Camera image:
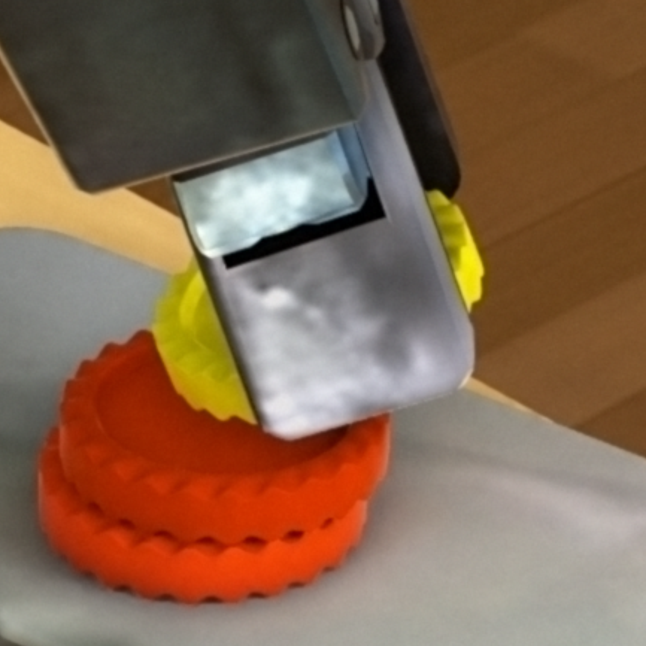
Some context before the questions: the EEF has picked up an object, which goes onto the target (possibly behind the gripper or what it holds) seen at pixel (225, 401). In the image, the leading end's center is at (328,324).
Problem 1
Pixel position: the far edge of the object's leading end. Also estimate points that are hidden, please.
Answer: (327,238)
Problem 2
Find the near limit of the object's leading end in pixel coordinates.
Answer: (328,414)
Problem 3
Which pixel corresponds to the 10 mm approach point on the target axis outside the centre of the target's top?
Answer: (226,313)
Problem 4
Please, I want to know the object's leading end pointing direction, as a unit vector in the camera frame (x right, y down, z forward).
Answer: [0.31, 0.79, 0.52]
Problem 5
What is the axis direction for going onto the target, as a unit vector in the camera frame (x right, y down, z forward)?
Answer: [-0.04, 0.85, 0.52]
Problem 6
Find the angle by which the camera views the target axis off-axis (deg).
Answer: 58°
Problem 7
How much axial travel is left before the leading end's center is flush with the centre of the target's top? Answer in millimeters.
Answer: 8 mm
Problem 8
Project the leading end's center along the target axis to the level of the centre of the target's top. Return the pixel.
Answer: (326,396)
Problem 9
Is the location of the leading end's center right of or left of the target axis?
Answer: Right
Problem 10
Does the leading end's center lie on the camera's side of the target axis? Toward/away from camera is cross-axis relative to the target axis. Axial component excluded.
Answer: No
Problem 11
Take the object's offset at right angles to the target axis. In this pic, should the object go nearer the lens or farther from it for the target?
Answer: Nearer
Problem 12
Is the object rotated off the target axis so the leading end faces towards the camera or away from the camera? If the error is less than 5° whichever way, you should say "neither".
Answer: neither
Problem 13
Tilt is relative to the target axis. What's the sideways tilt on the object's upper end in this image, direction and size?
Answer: Left, 20°
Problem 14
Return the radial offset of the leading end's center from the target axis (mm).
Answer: 10 mm
